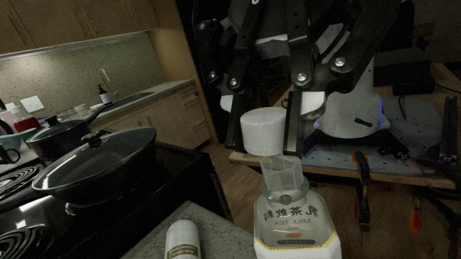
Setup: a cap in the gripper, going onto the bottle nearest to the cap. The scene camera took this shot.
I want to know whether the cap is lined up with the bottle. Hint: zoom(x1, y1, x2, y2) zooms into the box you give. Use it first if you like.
zoom(230, 100, 330, 200)
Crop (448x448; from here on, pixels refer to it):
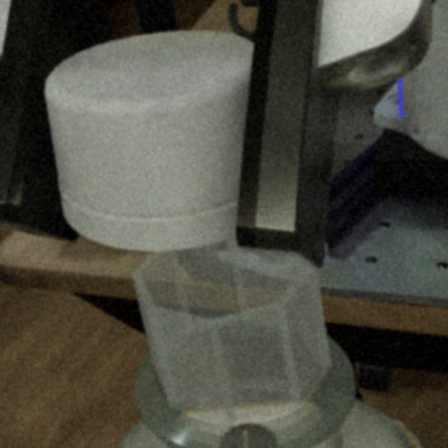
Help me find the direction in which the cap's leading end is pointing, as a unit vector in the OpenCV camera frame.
[0.20, 0.89, 0.41]
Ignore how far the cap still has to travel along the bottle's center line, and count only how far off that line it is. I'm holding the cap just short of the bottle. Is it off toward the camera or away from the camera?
It's off away from the camera.
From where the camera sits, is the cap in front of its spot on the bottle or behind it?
behind
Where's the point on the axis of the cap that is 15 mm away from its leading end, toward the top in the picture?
[156, 107]
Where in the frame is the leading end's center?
[170, 199]
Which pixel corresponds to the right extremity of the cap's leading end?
[281, 184]
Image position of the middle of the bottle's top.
[220, 269]
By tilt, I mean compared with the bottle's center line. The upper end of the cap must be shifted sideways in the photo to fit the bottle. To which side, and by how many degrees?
Left, 3°
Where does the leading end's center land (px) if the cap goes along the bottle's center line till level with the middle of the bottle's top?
[182, 257]
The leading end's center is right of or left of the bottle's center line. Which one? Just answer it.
left
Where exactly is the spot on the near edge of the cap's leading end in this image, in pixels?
[179, 258]
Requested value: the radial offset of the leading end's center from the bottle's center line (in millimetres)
7.0
